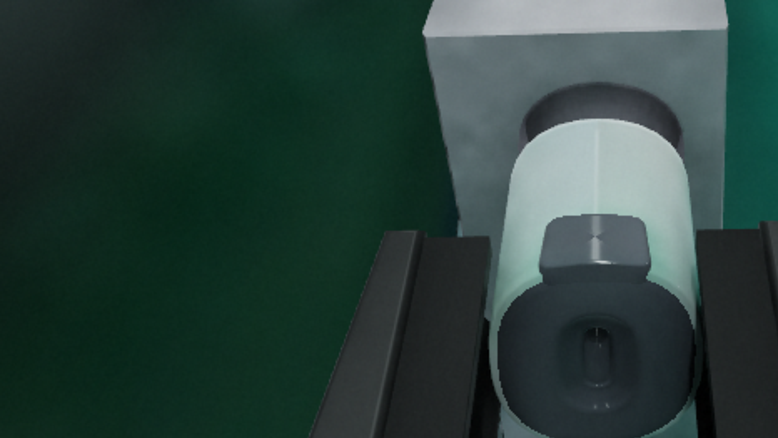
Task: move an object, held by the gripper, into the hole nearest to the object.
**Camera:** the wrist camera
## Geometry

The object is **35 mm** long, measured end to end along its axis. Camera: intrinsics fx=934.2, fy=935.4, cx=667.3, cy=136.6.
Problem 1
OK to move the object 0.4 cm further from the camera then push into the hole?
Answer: Not yet. Swing the object's tail end 8 degrees further from the camera, pivoting on its leading end. Then make that move, and slide it straight in.
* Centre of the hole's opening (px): [601, 157]
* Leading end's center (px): [600, 204]
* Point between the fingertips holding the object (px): [596, 301]
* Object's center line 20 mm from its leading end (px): [598, 285]
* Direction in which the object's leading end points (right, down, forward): [-0.05, -0.48, 0.88]
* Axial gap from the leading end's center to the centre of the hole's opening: 1.7 cm
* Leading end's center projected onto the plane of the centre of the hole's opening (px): [602, 138]
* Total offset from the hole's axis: 0.4 cm
